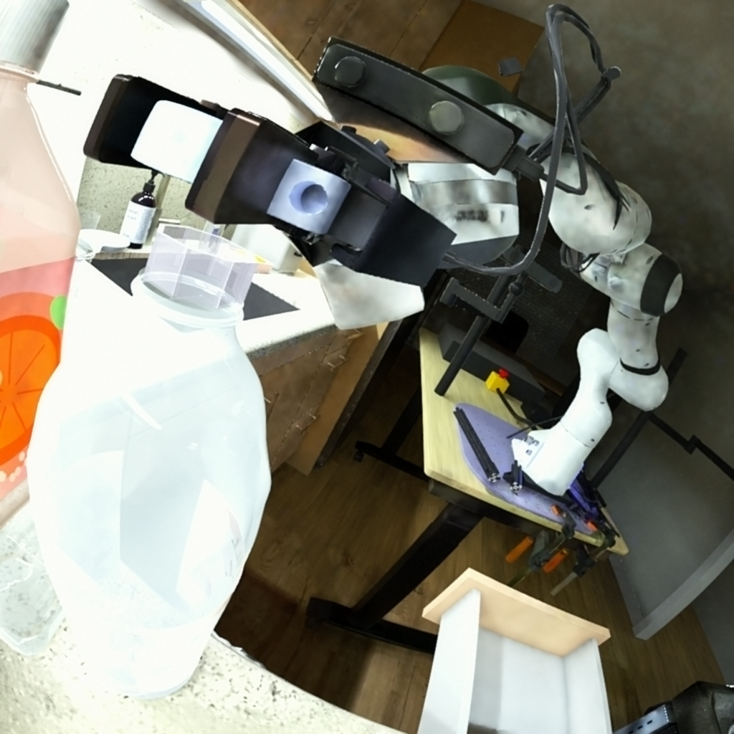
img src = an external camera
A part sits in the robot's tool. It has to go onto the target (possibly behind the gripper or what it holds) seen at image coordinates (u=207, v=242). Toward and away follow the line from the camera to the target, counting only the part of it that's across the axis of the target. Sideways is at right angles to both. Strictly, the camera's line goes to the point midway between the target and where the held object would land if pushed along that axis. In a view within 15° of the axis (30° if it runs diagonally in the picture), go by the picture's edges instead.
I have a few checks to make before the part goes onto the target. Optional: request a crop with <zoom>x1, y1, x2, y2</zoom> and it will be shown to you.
<zoom>50, 80, 320, 350</zoom>
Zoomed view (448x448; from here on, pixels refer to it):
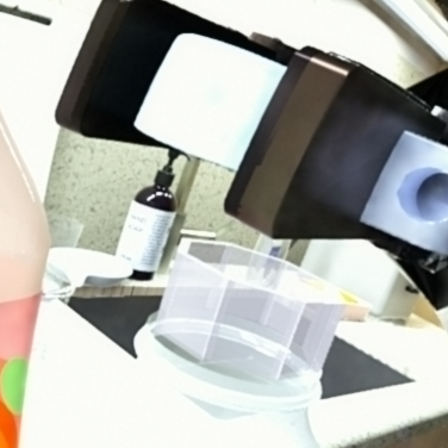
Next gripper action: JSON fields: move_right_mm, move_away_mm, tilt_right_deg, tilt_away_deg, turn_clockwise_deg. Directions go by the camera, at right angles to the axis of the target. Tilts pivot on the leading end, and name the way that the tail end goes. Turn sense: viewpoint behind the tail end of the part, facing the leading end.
{"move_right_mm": 9.9, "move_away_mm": -7.3, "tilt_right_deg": -3, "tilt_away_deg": 2, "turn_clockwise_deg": 0}
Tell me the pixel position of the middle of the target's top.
(261, 268)
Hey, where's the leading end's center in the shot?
(233, 160)
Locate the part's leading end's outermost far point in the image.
(240, 155)
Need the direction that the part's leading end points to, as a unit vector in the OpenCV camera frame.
[-0.49, 0.81, 0.32]
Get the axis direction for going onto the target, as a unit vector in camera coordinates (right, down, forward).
[-0.44, 0.84, 0.32]
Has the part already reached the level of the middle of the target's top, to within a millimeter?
no
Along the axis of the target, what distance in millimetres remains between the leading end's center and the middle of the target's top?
12.8 mm
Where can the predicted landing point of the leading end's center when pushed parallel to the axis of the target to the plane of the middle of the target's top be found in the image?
(202, 240)
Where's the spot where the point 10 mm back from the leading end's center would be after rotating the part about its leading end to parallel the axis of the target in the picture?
(260, 97)
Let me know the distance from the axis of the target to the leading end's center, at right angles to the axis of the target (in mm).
12.3
